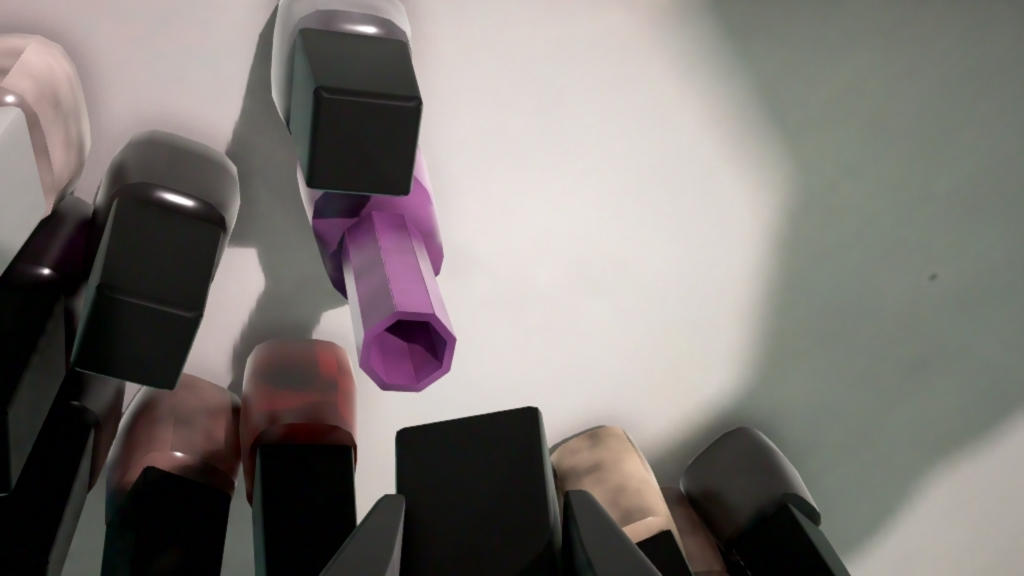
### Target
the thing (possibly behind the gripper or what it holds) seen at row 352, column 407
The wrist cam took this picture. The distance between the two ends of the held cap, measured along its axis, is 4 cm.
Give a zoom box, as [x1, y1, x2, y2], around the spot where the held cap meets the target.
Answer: [200, 166, 610, 576]
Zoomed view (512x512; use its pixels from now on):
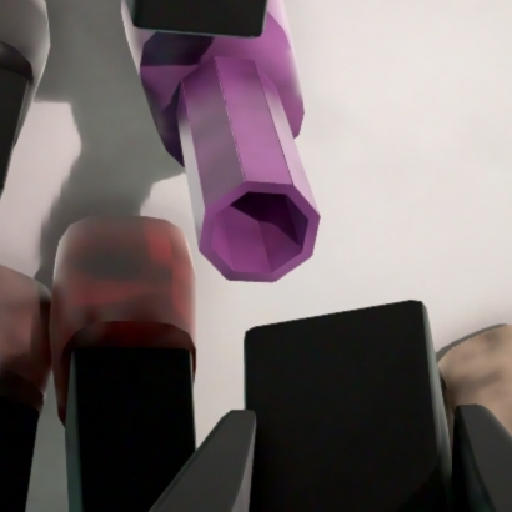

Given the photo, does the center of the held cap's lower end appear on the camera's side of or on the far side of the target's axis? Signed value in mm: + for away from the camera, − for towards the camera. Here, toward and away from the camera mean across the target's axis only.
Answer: 7.7

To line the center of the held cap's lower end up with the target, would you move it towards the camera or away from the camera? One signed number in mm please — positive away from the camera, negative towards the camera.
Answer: -7.7

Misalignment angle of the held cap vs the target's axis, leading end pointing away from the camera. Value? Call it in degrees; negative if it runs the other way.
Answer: 3

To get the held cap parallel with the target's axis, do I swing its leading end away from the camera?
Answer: no

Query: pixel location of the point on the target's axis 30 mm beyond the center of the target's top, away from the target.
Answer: [299, 392]

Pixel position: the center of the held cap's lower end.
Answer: [348, 385]

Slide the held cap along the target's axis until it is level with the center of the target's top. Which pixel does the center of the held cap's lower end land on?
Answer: [313, 271]

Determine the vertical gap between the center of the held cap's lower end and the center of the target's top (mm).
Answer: 22.3 mm

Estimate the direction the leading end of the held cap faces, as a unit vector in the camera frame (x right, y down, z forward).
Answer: [-0.07, -0.46, 0.89]

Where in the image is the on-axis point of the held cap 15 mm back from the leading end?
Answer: [354, 484]

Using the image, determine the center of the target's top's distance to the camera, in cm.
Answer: 14.1 cm

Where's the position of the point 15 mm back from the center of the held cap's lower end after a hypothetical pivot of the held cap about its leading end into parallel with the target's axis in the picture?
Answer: [379, 484]

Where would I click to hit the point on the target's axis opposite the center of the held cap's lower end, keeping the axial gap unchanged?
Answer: [287, 345]

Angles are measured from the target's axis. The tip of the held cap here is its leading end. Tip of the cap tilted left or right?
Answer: Right

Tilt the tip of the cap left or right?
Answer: Left
